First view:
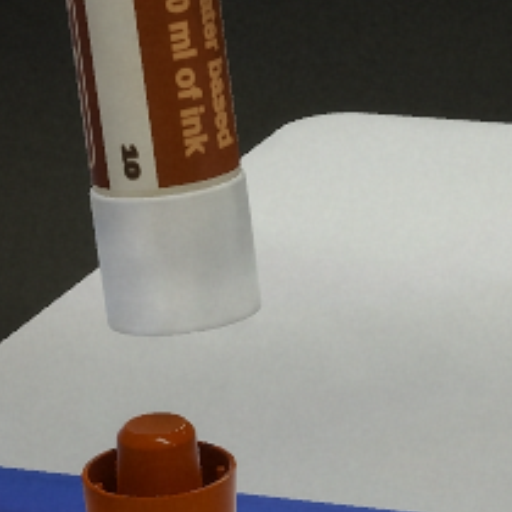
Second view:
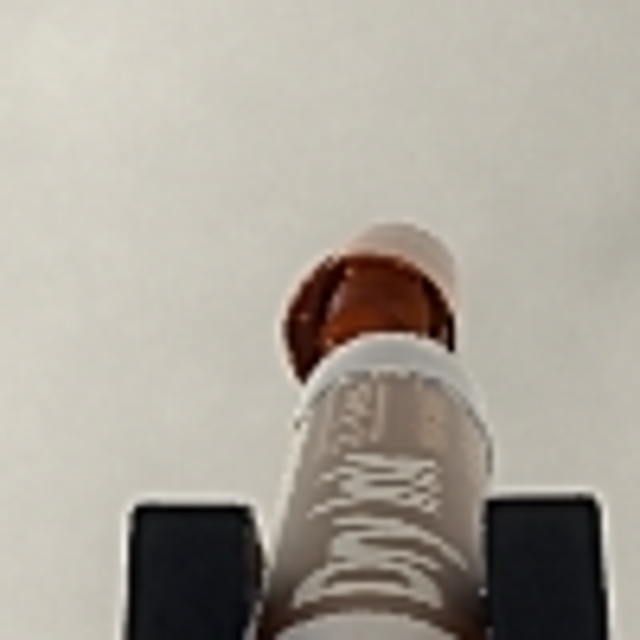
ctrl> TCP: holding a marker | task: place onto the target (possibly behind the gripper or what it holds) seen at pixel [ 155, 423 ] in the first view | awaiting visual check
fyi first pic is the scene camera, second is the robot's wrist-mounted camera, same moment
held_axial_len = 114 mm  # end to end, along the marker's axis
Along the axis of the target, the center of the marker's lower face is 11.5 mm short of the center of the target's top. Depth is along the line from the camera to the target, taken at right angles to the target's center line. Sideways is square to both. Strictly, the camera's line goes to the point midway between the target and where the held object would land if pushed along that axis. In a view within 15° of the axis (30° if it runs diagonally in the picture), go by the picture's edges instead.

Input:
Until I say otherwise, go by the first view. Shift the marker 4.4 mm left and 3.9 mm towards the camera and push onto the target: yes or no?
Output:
No. Tilt the marker's rear end 3° right and 6° towards the camera, pivoting on its leading end. Then make that move, and slide it straight on.
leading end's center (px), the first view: (185, 315)
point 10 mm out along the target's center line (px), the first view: (149, 343)
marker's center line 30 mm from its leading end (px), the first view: (151, 61)
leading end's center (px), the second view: (393, 423)
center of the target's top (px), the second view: (362, 351)
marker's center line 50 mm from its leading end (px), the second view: (380, 584)
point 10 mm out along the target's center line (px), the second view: (348, 379)
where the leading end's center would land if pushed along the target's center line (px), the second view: (406, 388)
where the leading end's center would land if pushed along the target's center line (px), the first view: (192, 408)
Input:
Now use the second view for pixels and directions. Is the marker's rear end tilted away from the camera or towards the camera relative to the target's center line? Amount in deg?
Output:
towards, 6°
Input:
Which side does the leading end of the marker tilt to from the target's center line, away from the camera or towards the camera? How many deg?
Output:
away, 6°
